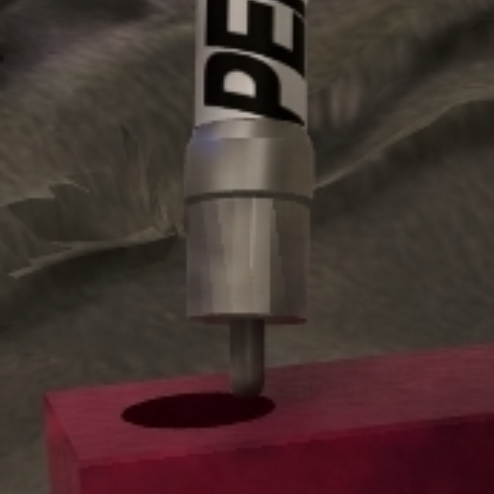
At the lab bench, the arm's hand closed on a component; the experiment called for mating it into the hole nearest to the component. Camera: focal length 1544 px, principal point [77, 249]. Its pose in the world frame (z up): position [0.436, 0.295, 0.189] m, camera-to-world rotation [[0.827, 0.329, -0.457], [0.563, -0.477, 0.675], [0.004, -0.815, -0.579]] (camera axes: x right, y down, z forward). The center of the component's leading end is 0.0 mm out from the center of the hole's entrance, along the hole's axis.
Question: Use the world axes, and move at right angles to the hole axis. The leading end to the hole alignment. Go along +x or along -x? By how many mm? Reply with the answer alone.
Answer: -x, 3 mm

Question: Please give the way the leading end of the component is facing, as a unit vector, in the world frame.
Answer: [0.37, -0.58, -0.73]

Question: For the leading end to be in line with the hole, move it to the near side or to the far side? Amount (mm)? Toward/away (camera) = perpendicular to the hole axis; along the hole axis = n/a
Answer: Near side, 3 mm

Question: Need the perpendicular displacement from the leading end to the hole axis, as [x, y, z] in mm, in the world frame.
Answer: [-2.7, -4.5, 0.7]

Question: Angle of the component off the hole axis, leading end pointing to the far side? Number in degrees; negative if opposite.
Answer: -16

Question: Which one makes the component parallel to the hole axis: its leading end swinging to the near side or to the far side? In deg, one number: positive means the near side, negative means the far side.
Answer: -16

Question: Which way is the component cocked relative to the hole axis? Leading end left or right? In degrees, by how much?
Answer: Left, 5°

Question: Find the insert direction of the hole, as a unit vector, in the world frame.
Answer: [0.34, -0.34, -0.88]
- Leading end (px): [246, 399]
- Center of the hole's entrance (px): [198, 409]
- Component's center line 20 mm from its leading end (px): [249, 191]
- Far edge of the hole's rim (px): [197, 392]
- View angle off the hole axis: 77°
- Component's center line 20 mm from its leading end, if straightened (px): [231, 189]
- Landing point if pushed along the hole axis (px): [246, 399]
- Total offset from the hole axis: 5 mm
